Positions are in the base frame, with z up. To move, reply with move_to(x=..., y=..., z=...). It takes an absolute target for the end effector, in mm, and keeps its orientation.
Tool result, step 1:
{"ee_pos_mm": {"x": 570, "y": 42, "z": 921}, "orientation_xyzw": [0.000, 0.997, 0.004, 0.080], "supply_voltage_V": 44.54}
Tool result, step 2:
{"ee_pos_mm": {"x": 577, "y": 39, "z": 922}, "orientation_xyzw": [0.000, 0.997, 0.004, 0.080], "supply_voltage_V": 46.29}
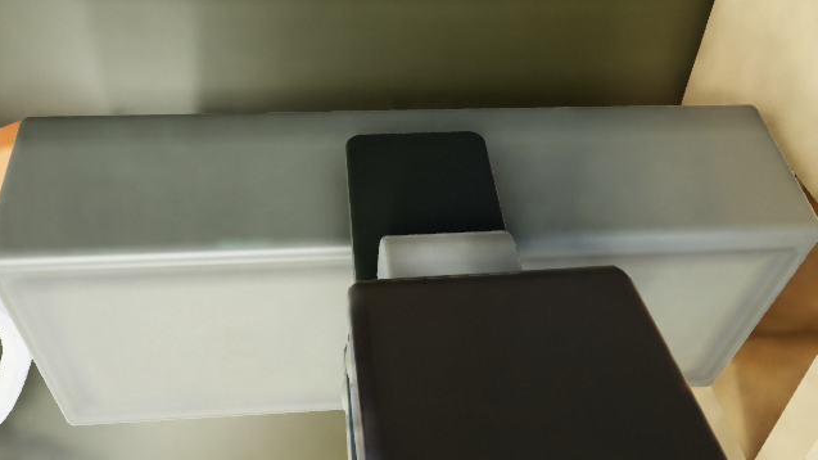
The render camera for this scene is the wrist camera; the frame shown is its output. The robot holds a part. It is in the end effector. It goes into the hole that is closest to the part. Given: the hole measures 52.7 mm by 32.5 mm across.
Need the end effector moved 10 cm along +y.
move_to(x=577, y=139, z=922)
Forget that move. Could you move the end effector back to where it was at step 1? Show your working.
Now at {"x": 577, "y": 39, "z": 922}
Move by {"x": -7, "y": 3, "z": -1}
x: 577 - 7 = 570
y: 39 + 3 = 42
z: 922 - 1 = 921
=> move_to(x=570, y=42, z=921)
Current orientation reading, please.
[0.000, 0.997, 0.004, 0.080]
